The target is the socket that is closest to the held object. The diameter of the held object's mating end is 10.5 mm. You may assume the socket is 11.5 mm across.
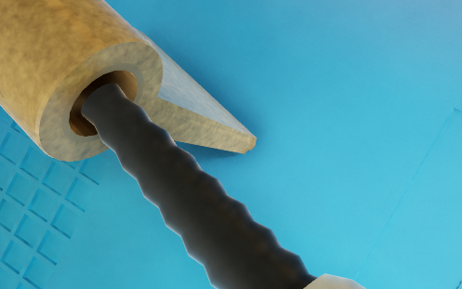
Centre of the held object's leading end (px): (100, 100)
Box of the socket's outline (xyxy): [69, 70, 137, 136]
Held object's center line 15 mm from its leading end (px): (171, 179)
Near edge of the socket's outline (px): (86, 86)
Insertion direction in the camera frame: [-0.69, -0.66, 0.30]
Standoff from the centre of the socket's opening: 0.1 cm
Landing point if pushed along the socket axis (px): (95, 95)
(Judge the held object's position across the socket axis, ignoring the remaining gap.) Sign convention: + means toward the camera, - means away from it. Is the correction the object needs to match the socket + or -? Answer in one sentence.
The correction is -.
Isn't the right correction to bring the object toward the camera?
No
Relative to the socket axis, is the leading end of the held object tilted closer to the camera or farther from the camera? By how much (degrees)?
7° closer
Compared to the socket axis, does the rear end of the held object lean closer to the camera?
No
